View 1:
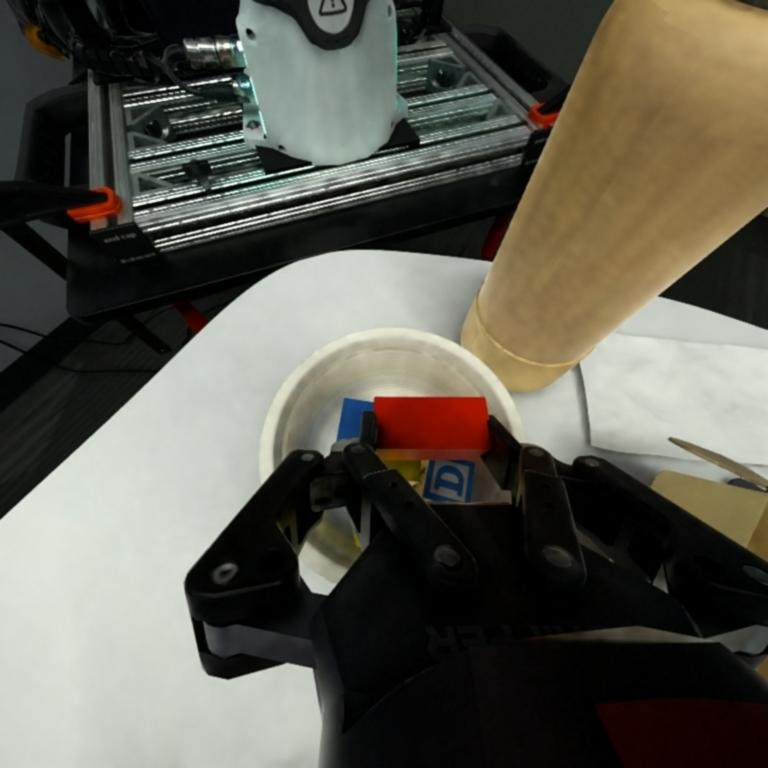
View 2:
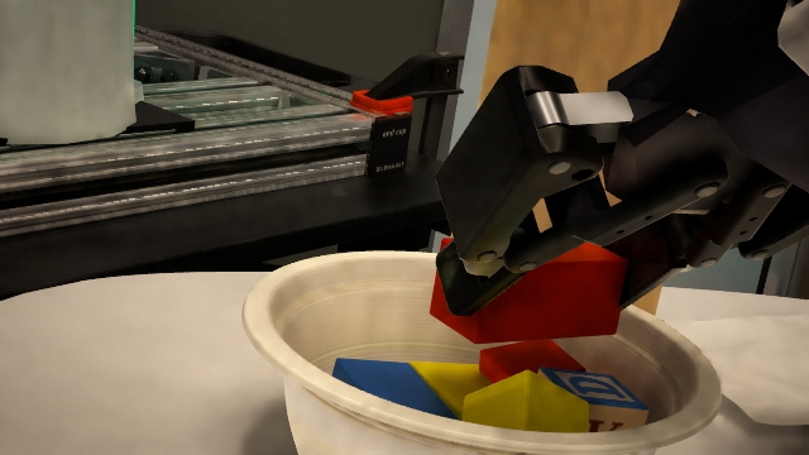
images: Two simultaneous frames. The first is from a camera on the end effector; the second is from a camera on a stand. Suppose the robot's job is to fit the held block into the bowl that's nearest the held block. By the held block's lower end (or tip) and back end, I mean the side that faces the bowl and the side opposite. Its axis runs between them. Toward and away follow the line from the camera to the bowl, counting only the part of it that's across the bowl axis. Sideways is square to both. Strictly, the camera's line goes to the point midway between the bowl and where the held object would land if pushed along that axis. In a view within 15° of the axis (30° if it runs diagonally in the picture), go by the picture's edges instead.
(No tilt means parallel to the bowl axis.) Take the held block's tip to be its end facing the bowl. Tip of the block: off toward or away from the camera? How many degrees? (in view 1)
Toward, 2°
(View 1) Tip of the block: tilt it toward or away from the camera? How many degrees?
Away, 2°
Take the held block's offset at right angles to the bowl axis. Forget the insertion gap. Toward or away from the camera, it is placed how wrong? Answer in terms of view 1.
Too far away from the camera
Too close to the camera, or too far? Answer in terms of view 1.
Too far.
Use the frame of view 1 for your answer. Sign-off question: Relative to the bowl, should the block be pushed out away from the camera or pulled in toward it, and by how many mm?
In toward the camera, 7.4 mm
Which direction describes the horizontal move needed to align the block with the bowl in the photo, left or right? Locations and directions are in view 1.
Left
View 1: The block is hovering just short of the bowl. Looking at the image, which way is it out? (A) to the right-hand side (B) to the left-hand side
A
